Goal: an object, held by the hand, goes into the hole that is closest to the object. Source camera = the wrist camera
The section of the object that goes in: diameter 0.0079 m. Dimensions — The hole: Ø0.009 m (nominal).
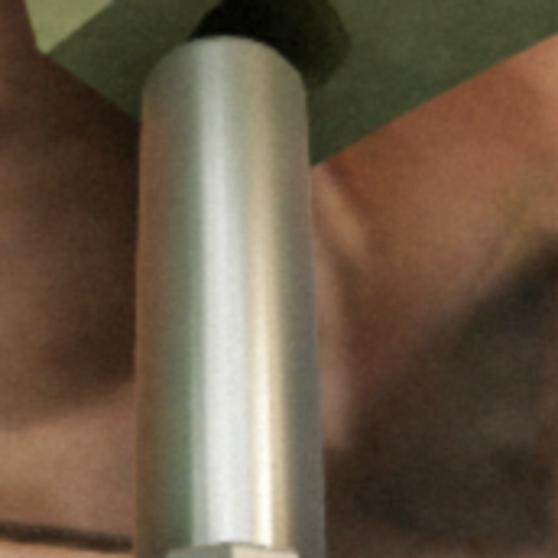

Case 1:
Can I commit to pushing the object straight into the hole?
Not yet. Tilt the object's tail end 16 degrees to the right and 4 degrees toward the viewer, pivoting on its leading end. Shift the object 2.8 mm to the right and 1.5 mm away from the viewer. Then push it straight in.

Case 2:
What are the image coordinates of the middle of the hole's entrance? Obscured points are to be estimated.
[269, 50]

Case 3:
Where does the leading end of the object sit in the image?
[223, 79]

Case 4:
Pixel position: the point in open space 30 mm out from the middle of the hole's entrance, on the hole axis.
[482, 540]

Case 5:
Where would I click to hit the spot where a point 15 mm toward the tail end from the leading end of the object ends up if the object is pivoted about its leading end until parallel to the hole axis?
[315, 295]

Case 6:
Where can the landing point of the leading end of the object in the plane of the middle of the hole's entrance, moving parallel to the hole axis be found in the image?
[210, 50]

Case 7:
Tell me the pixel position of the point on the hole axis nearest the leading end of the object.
[283, 78]
